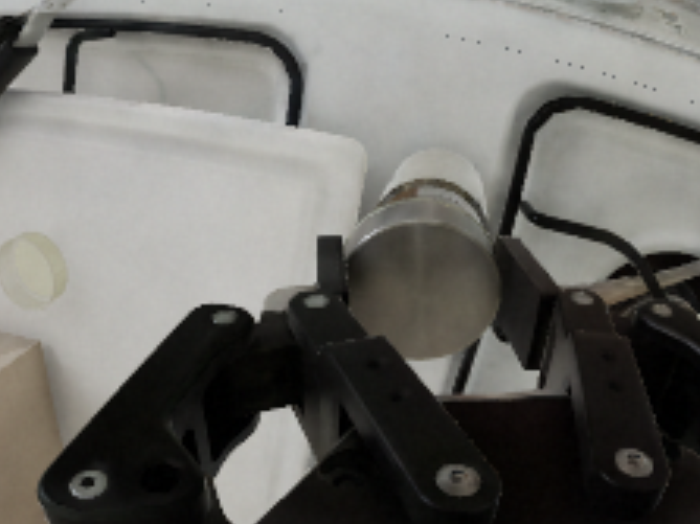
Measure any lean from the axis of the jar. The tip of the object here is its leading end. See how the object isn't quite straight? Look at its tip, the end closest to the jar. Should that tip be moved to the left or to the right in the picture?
Right
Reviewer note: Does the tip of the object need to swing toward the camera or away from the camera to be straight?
The tip needs to swing 8° away from the camera.
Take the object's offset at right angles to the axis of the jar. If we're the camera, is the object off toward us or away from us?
toward us
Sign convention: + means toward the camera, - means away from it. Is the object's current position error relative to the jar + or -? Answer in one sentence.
The error is +.
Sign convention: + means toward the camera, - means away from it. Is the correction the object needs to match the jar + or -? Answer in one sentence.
The correction is -.
